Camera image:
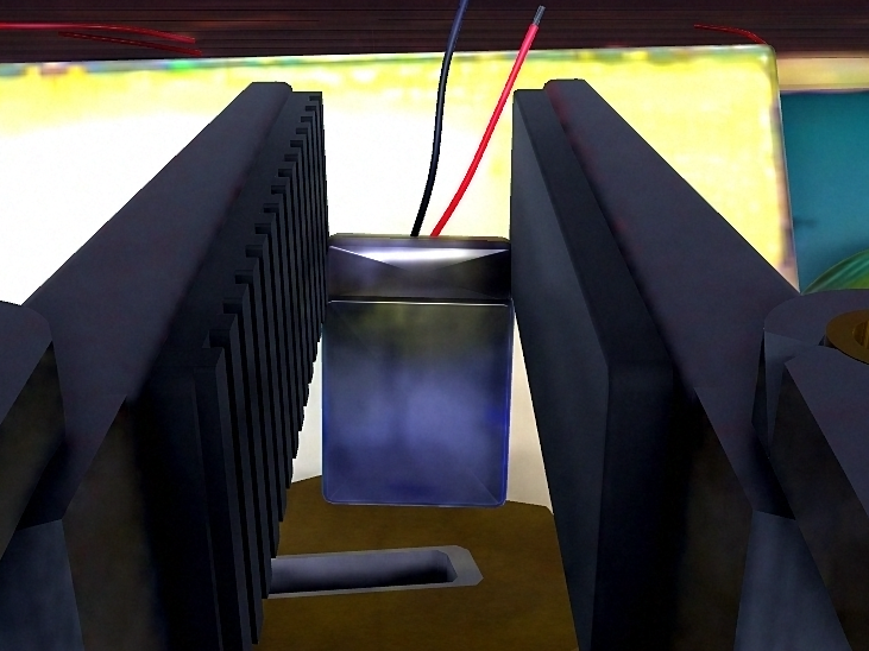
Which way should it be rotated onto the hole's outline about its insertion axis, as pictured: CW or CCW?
CCW
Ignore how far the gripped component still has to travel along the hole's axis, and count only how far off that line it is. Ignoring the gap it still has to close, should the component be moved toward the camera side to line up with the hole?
No
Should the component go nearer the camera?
No
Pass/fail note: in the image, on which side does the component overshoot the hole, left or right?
Right
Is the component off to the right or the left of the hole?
It's off to the right.
